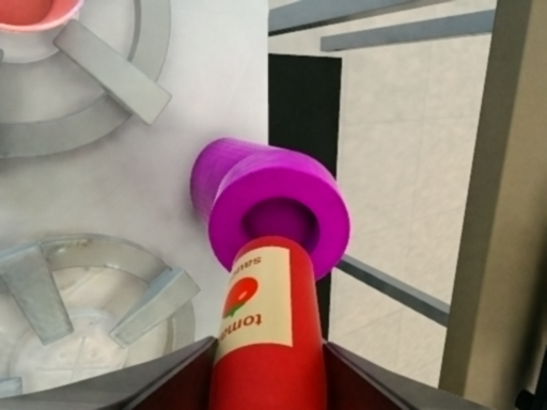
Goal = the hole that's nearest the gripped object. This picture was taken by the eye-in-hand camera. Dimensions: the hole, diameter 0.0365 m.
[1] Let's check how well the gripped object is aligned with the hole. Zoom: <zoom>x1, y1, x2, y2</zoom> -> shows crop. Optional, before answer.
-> <zoom>100, 110, 400, 410</zoom>
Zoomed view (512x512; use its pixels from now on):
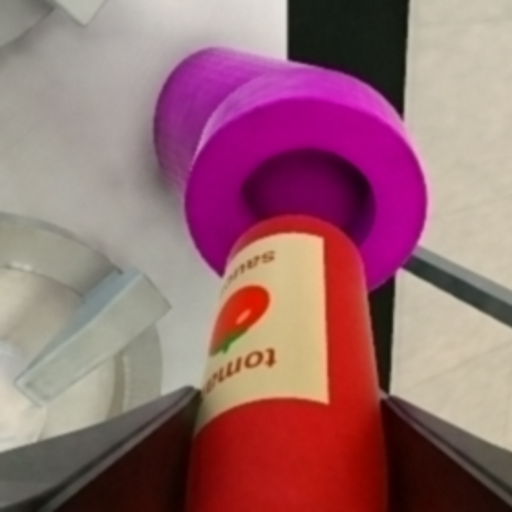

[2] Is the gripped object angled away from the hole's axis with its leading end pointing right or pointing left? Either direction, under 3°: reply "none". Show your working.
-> Leading end at [294, 271]
50 mm back along its center line: [288, 452]
If it were straight, that would be at [294, 454]
The difference has a component of 5.8 px left
At about 6.28 px/mm, that's 5.8 / 6.28 = 0.9 mm
Its rear end leans asin(0.9 / 50) = 1° that way, so its leading end points right
=> none

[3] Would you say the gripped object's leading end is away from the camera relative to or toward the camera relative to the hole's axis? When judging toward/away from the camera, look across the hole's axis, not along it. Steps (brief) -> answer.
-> Leading end at [294, 271], hole at [305, 211]
Gap along the axis ≈ 24.5 mm
Pushed straight in, it lands at [295, 216]
Its miss has a component of 4.9 px away from the camera
Scale that way ≈ 3.31 px/mm
Offset = 4.9 / 3.31 = 1.5 mm
=> Away

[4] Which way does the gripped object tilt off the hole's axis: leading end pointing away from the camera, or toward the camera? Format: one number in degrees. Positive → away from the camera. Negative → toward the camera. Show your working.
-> If it were straight, the gripped object would be seen about 35° from end-on
It's seen about 35° from end-on
Its rear end leans 35 - 35 = 0°
=> 0

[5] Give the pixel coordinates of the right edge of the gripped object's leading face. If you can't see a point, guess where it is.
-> [363, 271]

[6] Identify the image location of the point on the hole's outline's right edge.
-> [376, 210]

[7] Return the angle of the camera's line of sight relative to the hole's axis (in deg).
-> 30°

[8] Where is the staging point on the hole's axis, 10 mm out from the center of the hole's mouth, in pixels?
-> [306, 231]
